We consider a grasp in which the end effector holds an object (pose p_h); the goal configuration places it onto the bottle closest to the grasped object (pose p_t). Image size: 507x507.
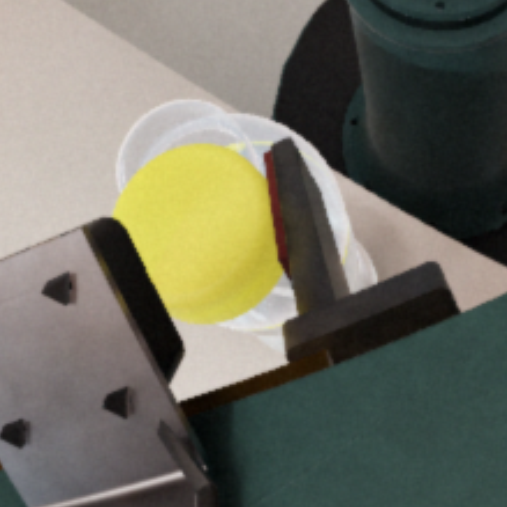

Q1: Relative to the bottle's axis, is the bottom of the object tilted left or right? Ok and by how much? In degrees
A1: Right, 7°
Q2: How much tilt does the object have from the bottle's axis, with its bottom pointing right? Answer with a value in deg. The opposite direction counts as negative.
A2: 7
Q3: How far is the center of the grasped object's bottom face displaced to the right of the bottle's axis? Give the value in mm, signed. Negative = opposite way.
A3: 12
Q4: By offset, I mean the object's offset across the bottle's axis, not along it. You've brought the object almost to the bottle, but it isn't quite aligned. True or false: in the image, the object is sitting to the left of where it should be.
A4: False
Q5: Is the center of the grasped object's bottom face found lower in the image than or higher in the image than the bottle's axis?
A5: Lower
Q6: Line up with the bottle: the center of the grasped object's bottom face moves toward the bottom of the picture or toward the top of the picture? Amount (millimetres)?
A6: Up, 25 mm
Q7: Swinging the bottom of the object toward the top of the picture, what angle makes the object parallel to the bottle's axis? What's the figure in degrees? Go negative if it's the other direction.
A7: 6
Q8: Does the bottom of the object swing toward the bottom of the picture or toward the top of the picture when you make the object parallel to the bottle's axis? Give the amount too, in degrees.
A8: Up, 6°
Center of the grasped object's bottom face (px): (212, 243)
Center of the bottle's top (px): (180, 162)
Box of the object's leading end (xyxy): [137, 167, 293, 325]
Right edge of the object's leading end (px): (293, 235)
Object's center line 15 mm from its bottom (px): (186, 222)
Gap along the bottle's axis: 11 mm
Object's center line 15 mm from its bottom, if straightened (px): (193, 229)
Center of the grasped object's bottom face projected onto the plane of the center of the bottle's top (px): (224, 253)
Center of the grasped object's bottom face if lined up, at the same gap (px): (166, 148)
